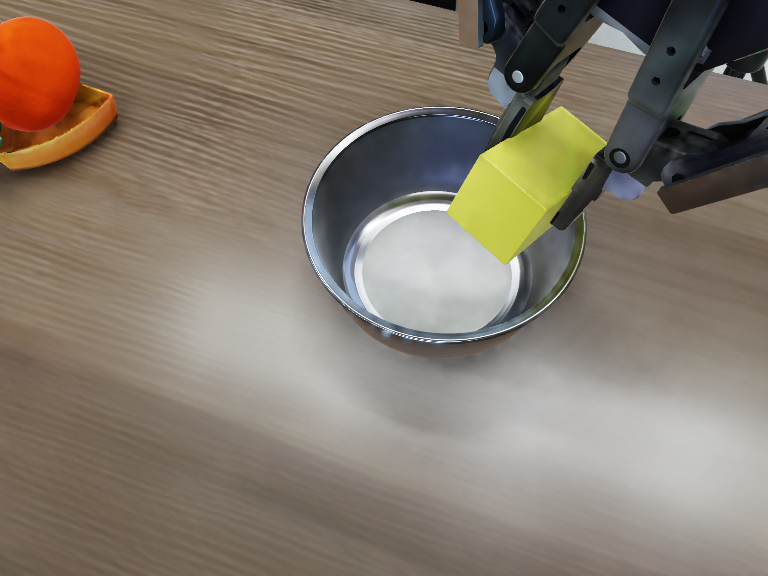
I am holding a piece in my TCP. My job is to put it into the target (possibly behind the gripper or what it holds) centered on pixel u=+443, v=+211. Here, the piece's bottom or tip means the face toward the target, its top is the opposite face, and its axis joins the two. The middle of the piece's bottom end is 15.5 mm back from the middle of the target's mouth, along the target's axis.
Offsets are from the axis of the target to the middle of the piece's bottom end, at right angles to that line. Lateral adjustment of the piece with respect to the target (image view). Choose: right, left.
Left
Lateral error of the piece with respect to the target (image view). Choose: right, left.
Right
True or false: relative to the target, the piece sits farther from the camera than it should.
False
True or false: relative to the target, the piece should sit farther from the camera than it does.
True
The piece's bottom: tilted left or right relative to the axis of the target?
Left
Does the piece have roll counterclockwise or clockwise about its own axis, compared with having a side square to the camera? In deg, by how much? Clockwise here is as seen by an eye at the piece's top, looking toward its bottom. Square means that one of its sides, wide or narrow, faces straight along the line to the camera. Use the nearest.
11 degrees clockwise
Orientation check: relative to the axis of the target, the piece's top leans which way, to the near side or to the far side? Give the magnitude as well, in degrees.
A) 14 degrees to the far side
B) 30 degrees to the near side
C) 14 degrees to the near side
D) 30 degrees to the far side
A
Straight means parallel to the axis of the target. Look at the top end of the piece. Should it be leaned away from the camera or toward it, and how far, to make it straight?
Toward the camera, 14 degrees
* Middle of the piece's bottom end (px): [515, 209]
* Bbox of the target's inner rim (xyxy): [309, 111, 580, 334]
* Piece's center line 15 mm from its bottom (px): [534, 181]
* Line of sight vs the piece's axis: 54 degrees
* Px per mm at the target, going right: 2.4
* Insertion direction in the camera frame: [0.02, 0.48, 0.88]
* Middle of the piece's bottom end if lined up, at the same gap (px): [446, 188]
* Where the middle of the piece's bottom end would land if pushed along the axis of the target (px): [509, 231]
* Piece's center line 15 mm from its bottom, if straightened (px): [521, 185]
